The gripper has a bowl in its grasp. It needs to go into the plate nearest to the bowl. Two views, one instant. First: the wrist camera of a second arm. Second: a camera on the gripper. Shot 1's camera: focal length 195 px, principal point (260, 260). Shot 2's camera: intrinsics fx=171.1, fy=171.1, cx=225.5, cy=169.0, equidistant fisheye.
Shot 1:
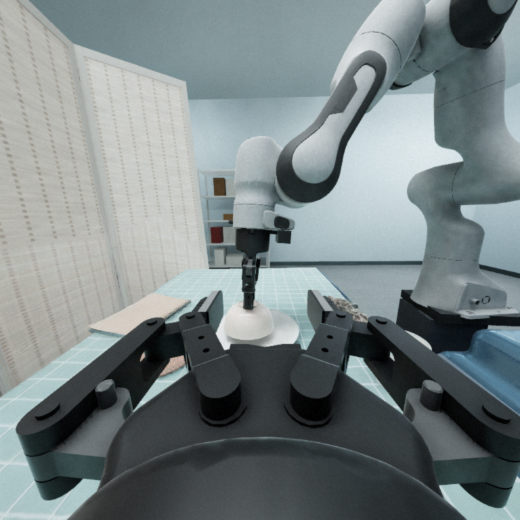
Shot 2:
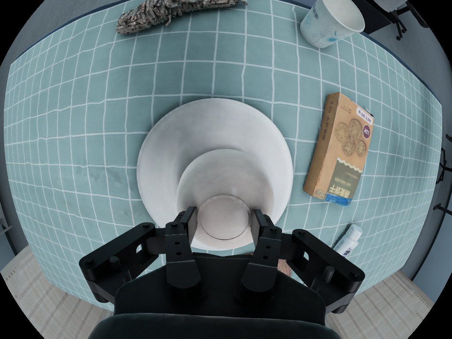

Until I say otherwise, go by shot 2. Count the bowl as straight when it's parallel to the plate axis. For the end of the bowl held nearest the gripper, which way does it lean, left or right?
left
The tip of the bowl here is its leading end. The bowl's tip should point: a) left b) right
a
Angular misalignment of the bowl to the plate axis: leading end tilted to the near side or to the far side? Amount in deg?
1 degree to the far side
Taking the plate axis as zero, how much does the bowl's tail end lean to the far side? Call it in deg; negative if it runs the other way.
-1
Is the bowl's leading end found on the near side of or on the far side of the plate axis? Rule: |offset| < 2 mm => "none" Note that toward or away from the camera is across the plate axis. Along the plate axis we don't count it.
far side
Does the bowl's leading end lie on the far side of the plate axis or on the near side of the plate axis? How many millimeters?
17.3 mm to the far side
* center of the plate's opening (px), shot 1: (255, 327)
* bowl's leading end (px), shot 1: (248, 326)
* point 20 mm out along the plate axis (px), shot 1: (255, 320)
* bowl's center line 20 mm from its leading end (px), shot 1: (248, 318)
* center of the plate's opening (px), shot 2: (215, 182)
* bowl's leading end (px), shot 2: (225, 197)
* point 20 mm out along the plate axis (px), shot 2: (215, 187)
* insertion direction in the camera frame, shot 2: [-0.07, -0.21, 0.98]
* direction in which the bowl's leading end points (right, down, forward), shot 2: [0.02, -0.20, 0.98]
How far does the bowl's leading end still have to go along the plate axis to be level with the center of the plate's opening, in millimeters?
Can't tell exactly at this size: about 0 to 13 mm. A closer look would settle it.
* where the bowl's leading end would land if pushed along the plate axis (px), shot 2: (224, 194)
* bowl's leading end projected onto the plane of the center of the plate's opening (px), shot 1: (249, 330)
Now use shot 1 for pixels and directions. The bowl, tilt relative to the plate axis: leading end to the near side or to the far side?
near side
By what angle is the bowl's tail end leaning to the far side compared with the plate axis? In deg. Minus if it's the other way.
5
